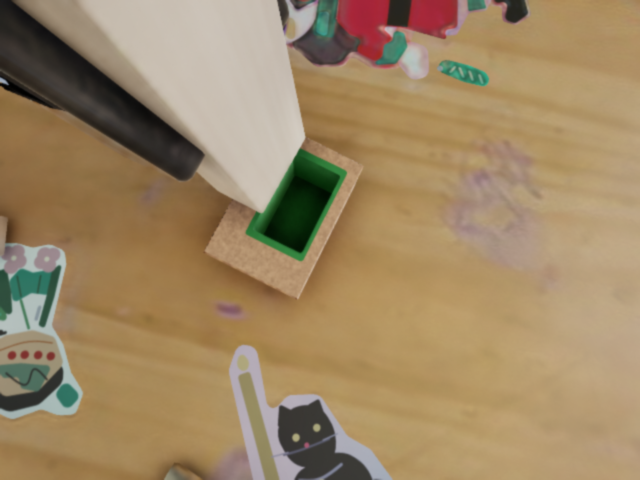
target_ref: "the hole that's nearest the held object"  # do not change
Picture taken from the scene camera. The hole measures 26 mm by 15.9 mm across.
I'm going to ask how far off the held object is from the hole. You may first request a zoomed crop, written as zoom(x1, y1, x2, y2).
zoom(130, 0, 480, 350)
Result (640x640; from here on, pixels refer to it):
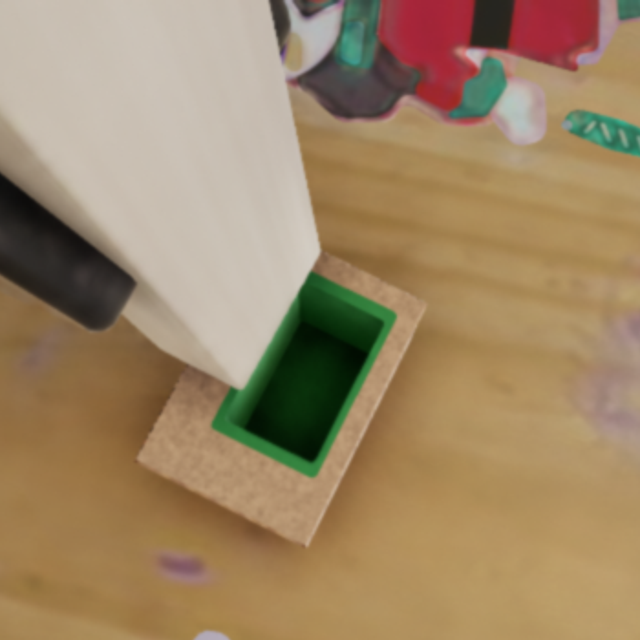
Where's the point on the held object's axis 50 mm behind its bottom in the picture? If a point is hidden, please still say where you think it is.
(108, 65)
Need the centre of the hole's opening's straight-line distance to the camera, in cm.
11.0 cm
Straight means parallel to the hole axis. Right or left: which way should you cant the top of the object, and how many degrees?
Right, 5 degrees
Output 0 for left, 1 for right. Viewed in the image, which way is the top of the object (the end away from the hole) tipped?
0
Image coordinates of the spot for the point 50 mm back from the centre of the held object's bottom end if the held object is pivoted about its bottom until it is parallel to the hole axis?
(167, 83)
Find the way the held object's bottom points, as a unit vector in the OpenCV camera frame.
[0.05, 0.16, 0.99]
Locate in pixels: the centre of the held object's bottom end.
(241, 299)
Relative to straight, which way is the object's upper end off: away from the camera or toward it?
Its upper end is off away from the camera.
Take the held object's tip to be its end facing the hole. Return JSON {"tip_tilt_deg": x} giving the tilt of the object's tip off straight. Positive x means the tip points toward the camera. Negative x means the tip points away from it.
{"tip_tilt_deg": 3}
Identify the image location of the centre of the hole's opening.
(305, 369)
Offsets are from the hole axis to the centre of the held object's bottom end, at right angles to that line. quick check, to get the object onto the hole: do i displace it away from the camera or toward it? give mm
toward the camera, 10.8 mm
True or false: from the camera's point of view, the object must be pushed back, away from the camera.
False
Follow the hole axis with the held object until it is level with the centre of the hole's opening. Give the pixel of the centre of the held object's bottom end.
(246, 315)
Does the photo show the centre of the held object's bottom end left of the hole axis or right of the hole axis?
Left
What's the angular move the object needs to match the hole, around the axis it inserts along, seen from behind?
2 degrees counterclockwise
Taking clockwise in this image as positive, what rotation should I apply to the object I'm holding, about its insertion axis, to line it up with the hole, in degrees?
-2°
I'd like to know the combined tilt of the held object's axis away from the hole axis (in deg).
6°
